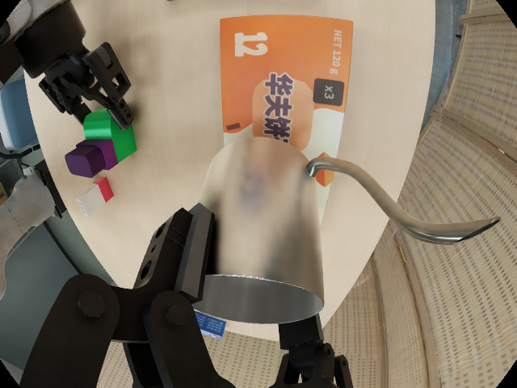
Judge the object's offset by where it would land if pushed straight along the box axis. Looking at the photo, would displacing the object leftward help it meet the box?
No
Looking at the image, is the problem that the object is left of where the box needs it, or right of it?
It's left of it.
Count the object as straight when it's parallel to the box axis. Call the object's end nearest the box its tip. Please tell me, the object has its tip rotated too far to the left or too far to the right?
Too far to the left.
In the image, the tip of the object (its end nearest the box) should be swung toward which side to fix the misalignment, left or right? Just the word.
right
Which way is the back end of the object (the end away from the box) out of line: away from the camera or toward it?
Away from the camera
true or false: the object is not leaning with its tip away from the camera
true
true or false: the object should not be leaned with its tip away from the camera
false
